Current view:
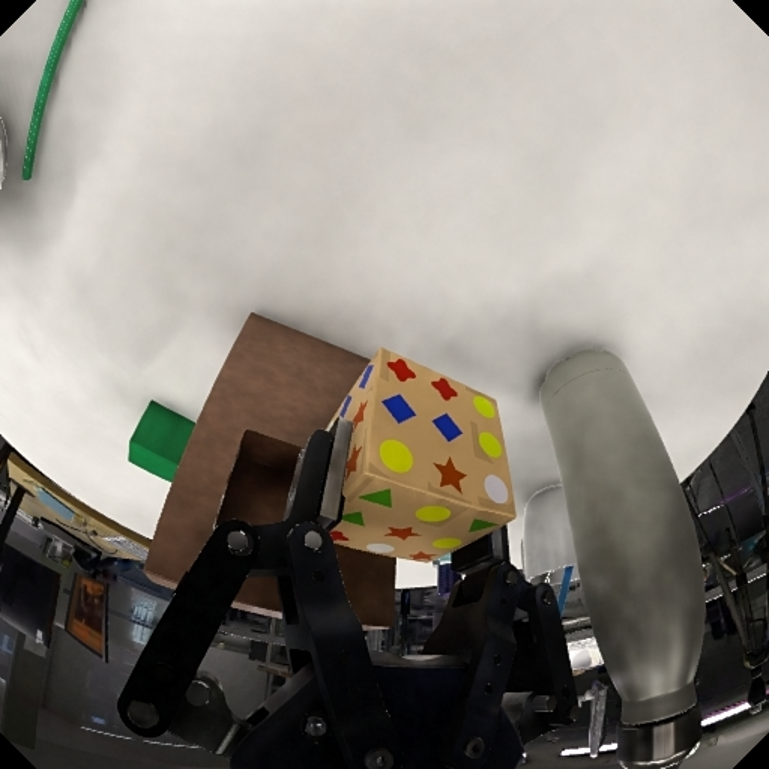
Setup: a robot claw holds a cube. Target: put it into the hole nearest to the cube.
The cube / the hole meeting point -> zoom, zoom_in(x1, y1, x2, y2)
zoom_in(110, 200, 580, 670)
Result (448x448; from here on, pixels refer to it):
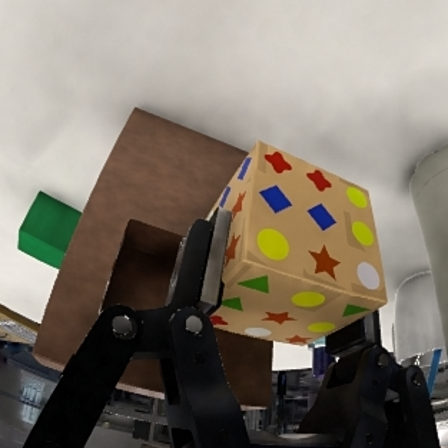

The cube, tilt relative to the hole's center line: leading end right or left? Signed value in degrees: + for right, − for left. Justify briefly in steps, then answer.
Leading end at (251, 282)
50 mm back along its center line: (315, 224)
If it were straight, that would be at (315, 228)
The difference has a component of 0.5 px right
At about 2.46 px/mm, that's 0.5 / 2.46 = 0.2 mm
Its back end leans asin(0.2 / 50) = 0° that way
Final answer: 0

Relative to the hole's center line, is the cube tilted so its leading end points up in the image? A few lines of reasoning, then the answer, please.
Leading end at (251, 282)
50 mm back along its center line: (315, 224)
If it were straight, that would be at (315, 228)
The difference has a component of 4.4 px up in the image
At about 2.41 px/mm, that's 4.4 / 2.41 = 1.8 mm
Its back end leans asin(1.8 / 50) = 2° that way, so its leading end points down in the image
Final answer: no

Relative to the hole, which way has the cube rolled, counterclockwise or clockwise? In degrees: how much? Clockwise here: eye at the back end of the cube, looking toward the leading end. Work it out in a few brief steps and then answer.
Across its leading end, its midline runs from (195, 265) to (301, 296)
Matched to the hole, that would run from (195, 266) to (301, 294)
So it's rolled about 2° clockwise
Final answer: clockwise, 2°

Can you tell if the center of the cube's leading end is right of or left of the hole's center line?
right

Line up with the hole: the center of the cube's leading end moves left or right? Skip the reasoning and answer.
left

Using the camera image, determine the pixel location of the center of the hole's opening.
(172, 288)

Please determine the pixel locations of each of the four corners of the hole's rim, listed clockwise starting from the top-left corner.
(128, 216), (236, 252), (225, 361), (94, 328)

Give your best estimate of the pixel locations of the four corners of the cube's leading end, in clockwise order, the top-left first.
(205, 217), (300, 251), (301, 347), (185, 321)

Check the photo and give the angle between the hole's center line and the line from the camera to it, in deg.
25°

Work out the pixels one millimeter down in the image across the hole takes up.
1.9

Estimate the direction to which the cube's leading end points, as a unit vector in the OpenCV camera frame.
[-0.46, 0.62, 0.63]

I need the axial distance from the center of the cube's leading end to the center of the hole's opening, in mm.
19.9 mm

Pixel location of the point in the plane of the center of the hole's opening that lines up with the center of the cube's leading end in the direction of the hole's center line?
(234, 296)

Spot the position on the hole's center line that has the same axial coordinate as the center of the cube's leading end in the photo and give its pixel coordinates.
(184, 272)
